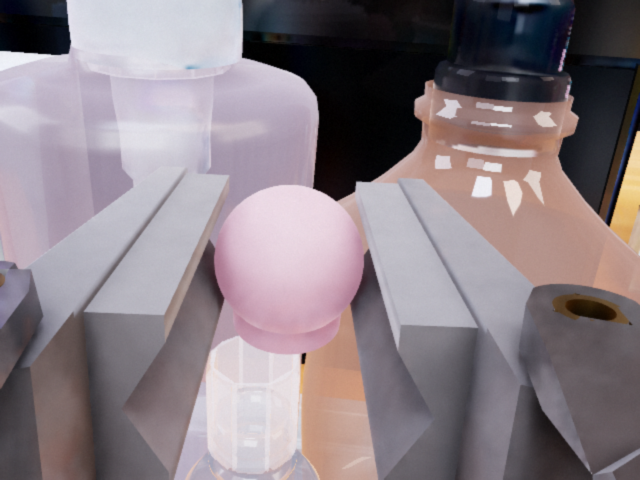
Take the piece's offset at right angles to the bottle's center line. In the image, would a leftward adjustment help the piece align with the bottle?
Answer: Yes
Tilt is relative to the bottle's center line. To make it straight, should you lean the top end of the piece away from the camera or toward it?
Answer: away
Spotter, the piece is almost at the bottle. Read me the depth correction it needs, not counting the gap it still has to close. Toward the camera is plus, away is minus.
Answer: -2.9 mm
